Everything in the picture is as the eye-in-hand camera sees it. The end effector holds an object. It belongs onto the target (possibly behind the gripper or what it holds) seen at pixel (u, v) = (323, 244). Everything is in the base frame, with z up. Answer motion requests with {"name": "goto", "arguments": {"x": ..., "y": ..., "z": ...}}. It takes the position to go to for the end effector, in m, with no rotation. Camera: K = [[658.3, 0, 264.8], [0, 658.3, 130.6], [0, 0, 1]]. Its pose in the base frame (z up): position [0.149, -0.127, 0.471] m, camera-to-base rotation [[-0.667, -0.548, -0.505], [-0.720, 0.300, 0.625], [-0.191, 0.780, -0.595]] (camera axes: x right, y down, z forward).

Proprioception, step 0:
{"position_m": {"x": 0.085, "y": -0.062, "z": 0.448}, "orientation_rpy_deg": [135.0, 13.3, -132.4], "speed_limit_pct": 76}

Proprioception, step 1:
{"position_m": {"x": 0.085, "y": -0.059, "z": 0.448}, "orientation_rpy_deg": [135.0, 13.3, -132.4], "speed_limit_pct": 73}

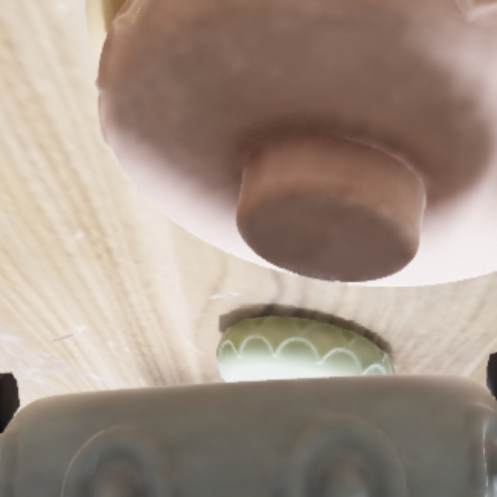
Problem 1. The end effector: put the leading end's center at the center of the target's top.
{"name": "goto", "arguments": {"x": 0.083, "y": -0.065, "z": 0.428}}
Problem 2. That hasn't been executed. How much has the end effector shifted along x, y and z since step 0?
{"x": 0.000, "y": 0.003, "z": 0.000}
